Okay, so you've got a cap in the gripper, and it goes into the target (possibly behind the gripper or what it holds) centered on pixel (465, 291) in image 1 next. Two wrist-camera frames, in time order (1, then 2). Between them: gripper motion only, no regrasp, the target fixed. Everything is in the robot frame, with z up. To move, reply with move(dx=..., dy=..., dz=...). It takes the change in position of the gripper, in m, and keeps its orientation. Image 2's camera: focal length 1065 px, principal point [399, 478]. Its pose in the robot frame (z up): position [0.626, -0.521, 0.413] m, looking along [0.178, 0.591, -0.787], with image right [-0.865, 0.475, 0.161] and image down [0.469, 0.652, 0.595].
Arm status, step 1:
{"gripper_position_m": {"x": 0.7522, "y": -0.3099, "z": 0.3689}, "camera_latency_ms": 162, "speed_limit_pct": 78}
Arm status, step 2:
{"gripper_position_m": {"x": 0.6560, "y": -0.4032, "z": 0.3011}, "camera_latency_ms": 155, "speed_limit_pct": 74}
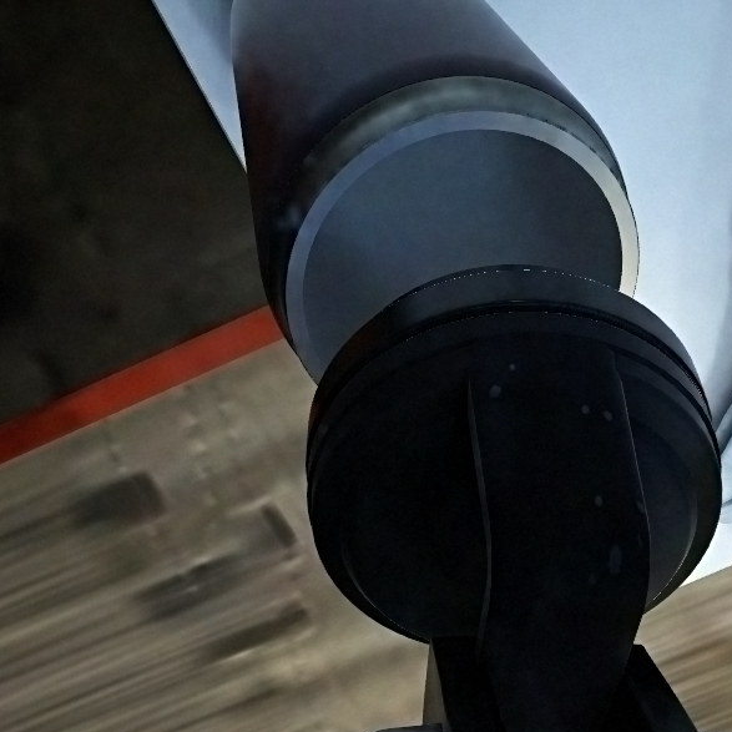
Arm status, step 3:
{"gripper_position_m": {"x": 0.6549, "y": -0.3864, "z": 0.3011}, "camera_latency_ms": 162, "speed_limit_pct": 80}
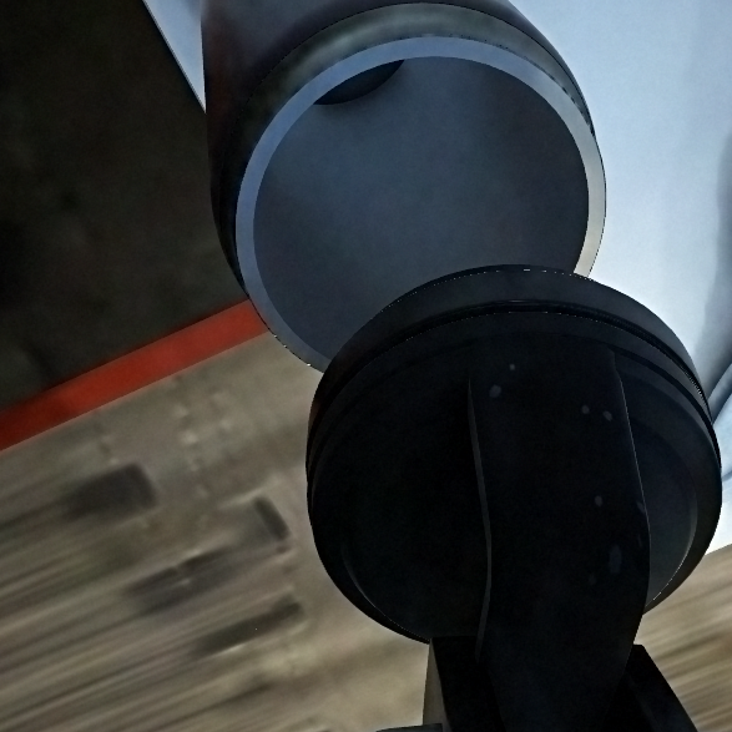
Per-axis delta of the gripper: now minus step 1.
{"x": -0.0973, "y": -0.0765, "z": -0.0678}

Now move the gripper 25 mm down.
move(dx=0.0000, dy=0.0000, dz=-0.0250)
